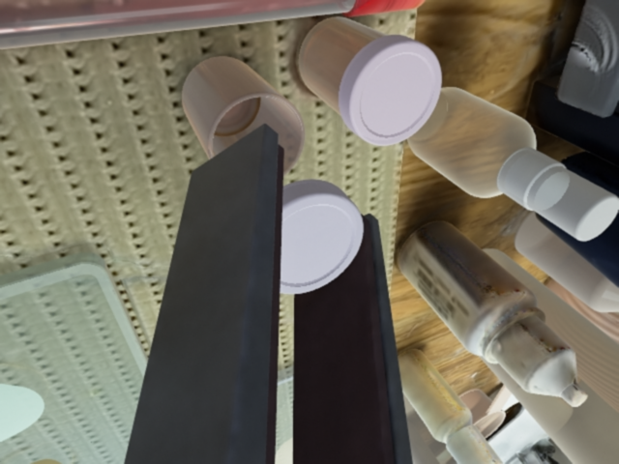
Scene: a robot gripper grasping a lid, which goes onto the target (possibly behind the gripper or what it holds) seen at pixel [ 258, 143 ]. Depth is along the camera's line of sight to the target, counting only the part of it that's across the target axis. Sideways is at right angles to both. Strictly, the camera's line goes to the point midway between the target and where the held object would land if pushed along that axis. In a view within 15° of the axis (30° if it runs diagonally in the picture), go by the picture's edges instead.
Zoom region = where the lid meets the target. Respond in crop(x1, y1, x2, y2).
crop(140, 0, 450, 310)
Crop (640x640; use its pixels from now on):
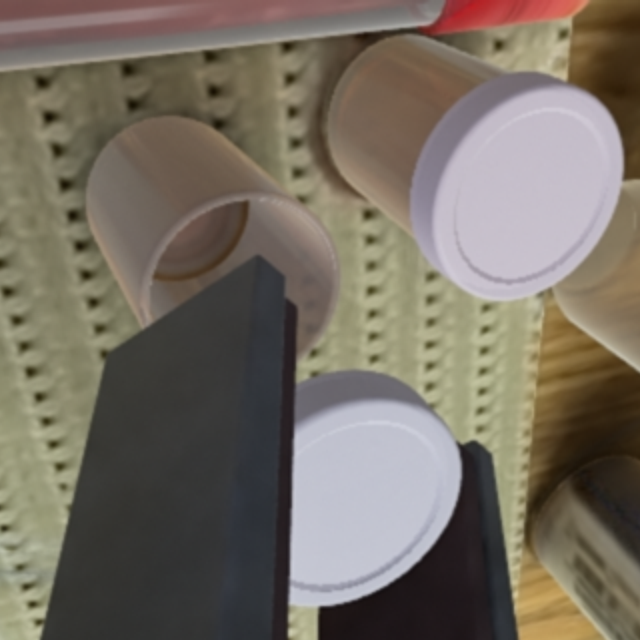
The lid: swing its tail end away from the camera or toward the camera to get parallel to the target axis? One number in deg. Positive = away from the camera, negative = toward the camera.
0.0
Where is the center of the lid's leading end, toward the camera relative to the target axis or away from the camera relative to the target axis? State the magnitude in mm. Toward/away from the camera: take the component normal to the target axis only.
11.7 mm away
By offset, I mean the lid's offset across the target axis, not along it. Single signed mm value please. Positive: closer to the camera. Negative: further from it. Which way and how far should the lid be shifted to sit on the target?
11.7
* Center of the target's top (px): (245,295)
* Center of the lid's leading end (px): (329,478)
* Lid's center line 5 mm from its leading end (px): (350,507)
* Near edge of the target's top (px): (185,212)
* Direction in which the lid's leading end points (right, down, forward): [-0.41, -0.54, 0.74]
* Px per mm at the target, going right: 9.9
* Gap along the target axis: 16.9 mm
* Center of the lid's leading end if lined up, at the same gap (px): (306,371)
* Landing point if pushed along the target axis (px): (270,394)
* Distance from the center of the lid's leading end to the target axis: 12.4 mm
